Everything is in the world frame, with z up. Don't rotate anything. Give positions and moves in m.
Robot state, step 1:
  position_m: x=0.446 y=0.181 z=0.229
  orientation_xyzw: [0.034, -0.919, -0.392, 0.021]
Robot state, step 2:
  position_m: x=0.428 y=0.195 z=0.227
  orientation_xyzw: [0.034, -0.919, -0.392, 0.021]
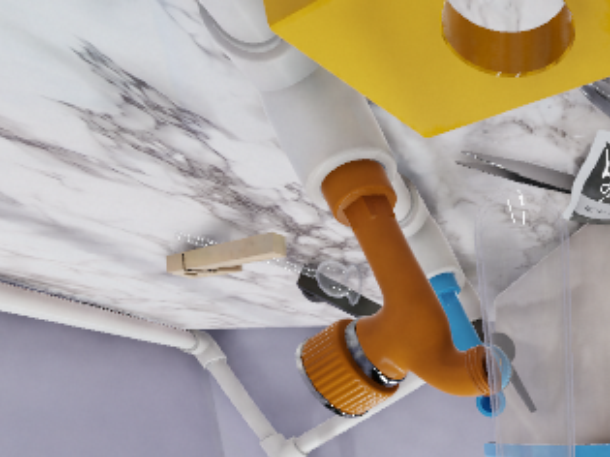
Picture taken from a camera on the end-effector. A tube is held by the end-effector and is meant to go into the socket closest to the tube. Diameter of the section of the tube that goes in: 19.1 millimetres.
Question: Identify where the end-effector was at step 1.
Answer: x=0.446 y=0.181 z=0.229
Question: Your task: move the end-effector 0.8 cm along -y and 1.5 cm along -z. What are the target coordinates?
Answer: x=0.428 y=0.187 z=0.212
